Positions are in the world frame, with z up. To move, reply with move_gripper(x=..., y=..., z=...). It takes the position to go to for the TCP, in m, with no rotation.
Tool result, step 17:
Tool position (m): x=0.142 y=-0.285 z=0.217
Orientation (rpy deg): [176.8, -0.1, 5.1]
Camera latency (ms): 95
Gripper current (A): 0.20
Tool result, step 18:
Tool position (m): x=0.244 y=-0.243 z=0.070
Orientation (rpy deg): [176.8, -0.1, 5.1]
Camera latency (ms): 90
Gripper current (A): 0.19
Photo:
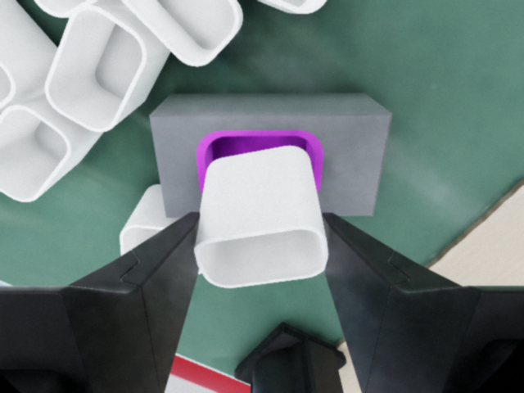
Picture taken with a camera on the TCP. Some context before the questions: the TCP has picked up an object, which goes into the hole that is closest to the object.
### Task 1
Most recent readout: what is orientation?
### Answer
[176.8, -0.1, 5.1]
